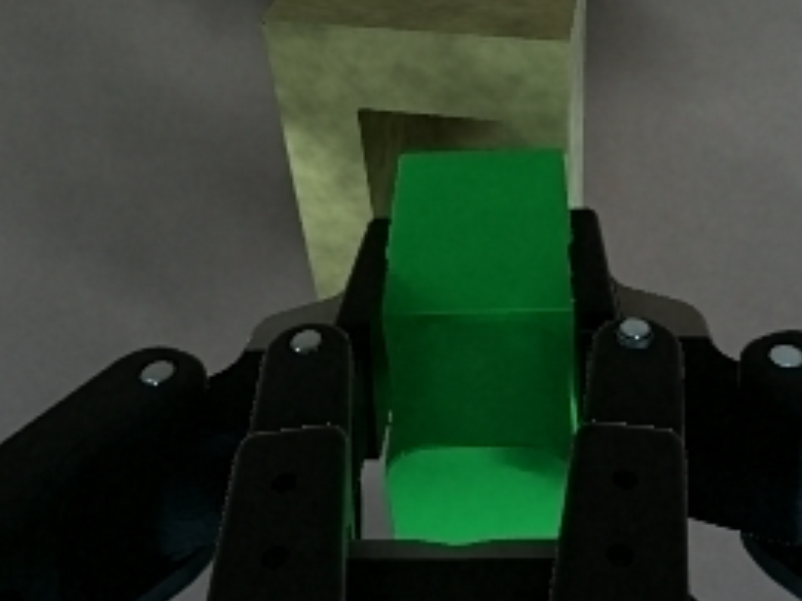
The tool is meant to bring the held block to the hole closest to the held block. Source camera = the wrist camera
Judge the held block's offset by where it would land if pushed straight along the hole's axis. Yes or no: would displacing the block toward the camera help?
No

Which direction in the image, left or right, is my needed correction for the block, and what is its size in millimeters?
Left, 12.9 mm

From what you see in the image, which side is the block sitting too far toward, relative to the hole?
The right

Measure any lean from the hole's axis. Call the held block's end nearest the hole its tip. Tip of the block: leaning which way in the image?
Left

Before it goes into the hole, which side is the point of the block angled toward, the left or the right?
It's angled toward the left.

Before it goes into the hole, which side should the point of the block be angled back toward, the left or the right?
It should be angled back toward the right.

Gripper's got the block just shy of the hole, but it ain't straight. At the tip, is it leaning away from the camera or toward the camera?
Away

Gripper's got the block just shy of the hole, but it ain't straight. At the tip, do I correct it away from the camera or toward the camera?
Toward
